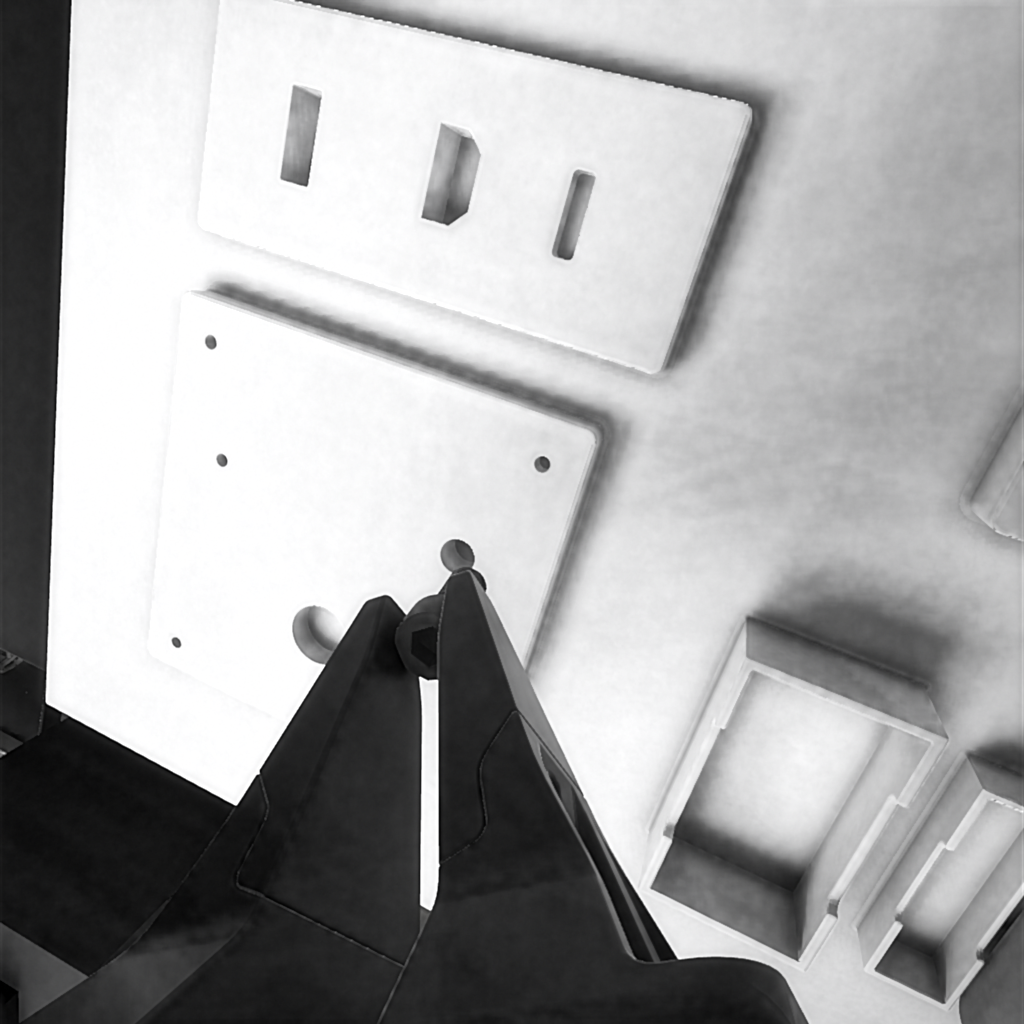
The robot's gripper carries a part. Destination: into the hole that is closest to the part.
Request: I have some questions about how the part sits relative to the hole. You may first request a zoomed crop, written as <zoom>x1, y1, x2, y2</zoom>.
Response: <zoom>370, 450, 660, 740</zoom>
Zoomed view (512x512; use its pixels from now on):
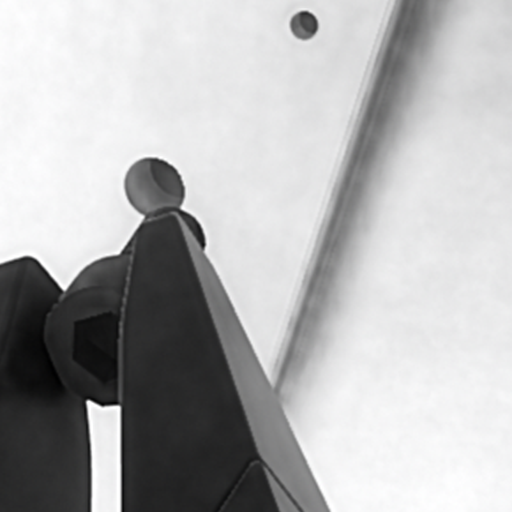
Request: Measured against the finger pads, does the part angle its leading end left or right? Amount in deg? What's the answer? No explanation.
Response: 0°
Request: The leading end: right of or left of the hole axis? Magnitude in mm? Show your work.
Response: Leading end at (171, 238), hole at (154, 188)
Gap along the axis ≈ 22.4 mm
Pushed straight in, it lands at (235, 178)
Its miss has a component of 81.9 px right
Scale that way ≈ 6.97 px/mm
Offset = 81.9 / 6.97 = 11.8 mm
Answer: Right, 11.8 mm
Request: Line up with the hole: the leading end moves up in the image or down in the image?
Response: Down
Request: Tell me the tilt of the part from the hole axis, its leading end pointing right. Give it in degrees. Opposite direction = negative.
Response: -10
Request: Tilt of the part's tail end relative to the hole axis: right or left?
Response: Right
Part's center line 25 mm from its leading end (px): (116, 332)
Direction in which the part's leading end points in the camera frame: [0.15, -0.26, 0.95]
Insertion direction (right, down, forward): [0.32, -0.26, 0.91]
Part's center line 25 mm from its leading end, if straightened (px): (75, 329)
